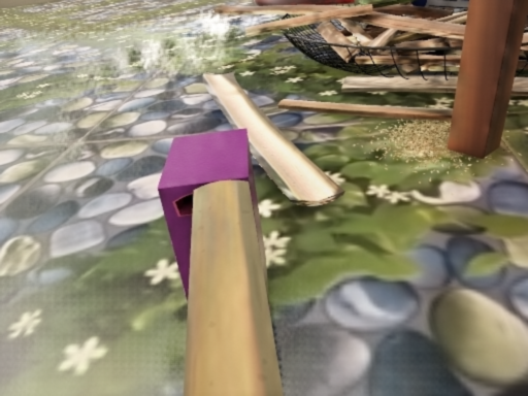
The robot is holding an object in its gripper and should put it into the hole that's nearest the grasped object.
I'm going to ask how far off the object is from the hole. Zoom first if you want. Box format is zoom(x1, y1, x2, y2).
zoom(100, 110, 330, 340)
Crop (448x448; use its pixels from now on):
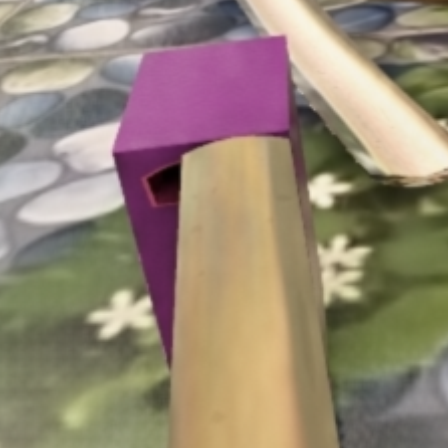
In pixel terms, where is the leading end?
(236, 151)
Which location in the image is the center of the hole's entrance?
(206, 177)
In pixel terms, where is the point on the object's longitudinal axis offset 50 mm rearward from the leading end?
(245, 301)
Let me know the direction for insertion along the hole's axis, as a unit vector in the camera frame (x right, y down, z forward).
[-0.04, -0.48, 0.87]
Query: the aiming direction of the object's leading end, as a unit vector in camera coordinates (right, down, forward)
[-0.10, -0.49, 0.86]
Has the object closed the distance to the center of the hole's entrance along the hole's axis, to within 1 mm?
No
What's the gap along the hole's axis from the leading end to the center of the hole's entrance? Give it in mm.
5.3 mm
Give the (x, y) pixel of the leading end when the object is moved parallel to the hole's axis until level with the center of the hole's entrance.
(237, 140)
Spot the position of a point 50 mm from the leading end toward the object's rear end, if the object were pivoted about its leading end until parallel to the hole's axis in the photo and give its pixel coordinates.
(226, 299)
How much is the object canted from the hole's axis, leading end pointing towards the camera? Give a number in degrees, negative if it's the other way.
0.2
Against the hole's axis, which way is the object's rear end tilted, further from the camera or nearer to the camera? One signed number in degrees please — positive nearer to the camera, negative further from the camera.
-0.2
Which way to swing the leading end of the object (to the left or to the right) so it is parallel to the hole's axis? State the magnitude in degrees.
Right, 3.5°
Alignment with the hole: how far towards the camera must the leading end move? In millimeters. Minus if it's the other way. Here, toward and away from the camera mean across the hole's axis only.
-9.8
